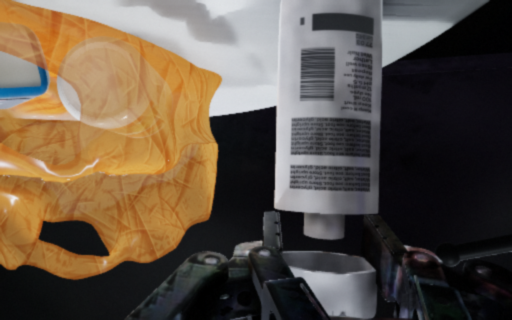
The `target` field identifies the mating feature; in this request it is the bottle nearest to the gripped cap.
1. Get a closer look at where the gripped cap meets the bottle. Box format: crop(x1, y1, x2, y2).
crop(260, 180, 400, 320)
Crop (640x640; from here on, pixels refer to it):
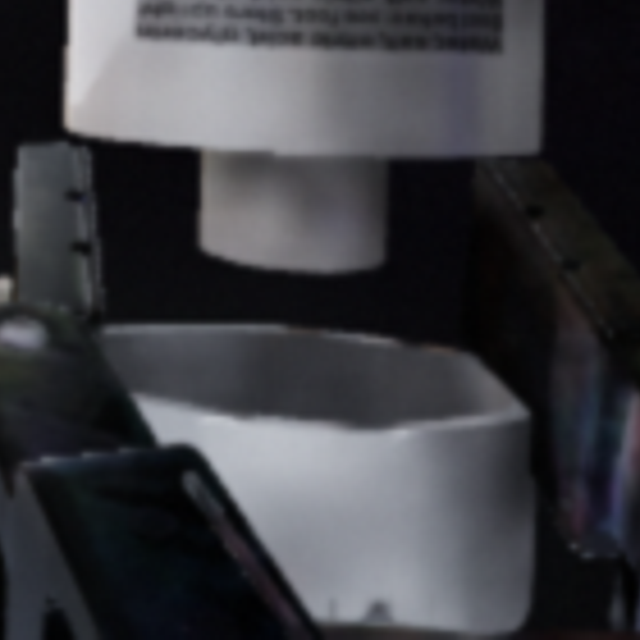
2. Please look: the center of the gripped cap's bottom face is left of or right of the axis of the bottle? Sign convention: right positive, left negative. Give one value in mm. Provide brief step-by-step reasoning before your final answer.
Leading end at [292, 369], bottle at [291, 253]
Gap along the axis ≈ 11.2 mm
Pushed straight on, it lands at [295, 254]
Its miss has a component of 3.7 px right
Scale that way ≈ 10.34 px/mm
Offset = 3.7 / 10.34 = 0.4 mm
Answer: 0.4
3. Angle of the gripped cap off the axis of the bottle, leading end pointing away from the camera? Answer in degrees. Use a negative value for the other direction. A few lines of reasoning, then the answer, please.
Leading end at [292, 369]
10 mm back along its center line: [286, 469]
If it were straight, that would be at [289, 472]
The difference has a component of 1.8 px away from the camera
At about 3.21 px/mm, that's 1.8 / 3.21 = 0.6 mm
Its back end leans asin(0.6 / 10) = 3° that way, so its leading end points towards the camera
Answer: -3
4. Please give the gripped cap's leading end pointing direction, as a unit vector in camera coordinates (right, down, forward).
[0.05, -1.00, -0.03]
